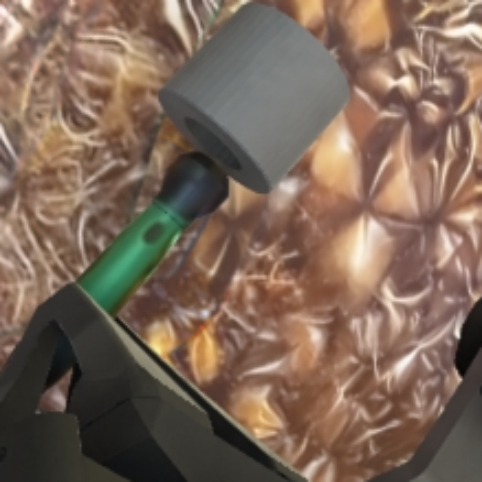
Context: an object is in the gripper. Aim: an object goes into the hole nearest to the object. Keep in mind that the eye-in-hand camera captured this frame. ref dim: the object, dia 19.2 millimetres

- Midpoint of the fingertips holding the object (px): (79, 313)
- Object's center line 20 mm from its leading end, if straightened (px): (165, 216)
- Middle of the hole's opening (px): (212, 144)
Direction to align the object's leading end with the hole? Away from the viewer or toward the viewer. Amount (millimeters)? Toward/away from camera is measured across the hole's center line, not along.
Hard to tell from this view: probably between 9 mm toward and 4 mm away. I'd look again from closer, or from another side.
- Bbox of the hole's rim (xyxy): [183, 116, 241, 170]
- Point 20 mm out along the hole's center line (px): (165, 194)
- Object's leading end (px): (211, 166)
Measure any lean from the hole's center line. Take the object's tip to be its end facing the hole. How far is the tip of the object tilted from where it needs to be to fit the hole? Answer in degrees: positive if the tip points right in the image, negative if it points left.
-1.6°
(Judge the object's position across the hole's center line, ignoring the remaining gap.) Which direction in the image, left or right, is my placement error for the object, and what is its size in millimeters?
Right, 4 mm
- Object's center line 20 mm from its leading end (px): (166, 217)
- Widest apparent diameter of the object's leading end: 54 px
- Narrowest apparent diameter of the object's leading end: 11 px
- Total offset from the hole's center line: 5 mm
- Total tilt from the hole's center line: 2.0°
